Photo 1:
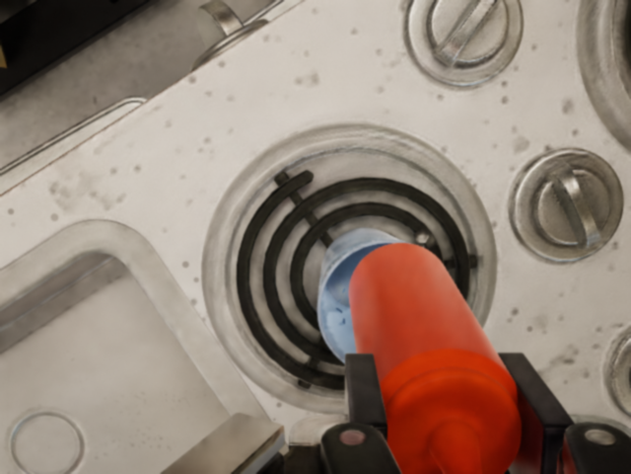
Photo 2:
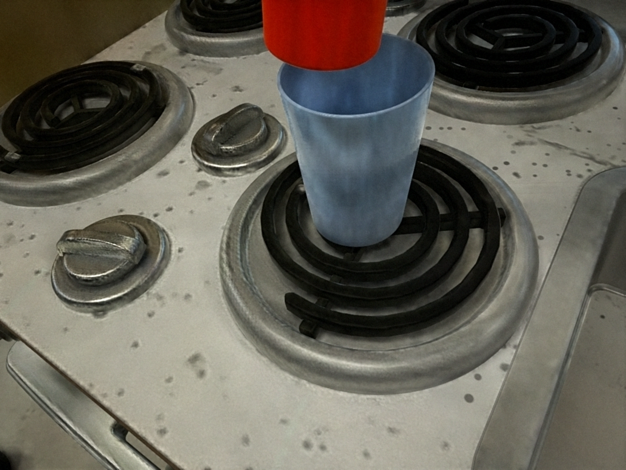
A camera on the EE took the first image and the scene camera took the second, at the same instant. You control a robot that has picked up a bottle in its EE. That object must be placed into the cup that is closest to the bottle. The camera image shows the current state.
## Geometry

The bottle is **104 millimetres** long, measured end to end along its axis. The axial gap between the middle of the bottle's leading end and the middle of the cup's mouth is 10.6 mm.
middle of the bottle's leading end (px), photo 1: (398, 290)
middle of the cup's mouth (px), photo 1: (386, 309)
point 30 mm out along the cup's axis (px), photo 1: (403, 332)
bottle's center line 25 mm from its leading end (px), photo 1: (409, 319)
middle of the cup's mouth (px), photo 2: (354, 70)
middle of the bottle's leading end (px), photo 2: (321, 43)
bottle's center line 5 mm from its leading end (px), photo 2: (322, 26)
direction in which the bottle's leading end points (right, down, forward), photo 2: [-0.04, 0.64, 0.76]
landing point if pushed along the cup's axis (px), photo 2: (325, 76)
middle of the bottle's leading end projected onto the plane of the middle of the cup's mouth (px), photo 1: (393, 283)
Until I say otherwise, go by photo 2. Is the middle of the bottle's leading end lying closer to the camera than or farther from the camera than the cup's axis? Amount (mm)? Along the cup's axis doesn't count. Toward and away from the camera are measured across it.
1.8 mm closer
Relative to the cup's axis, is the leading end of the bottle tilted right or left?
left
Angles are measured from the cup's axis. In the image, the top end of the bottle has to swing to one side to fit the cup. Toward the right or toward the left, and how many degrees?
Toward the left, 9°
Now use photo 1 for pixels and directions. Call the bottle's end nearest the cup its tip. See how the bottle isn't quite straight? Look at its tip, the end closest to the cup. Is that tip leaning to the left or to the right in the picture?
Right
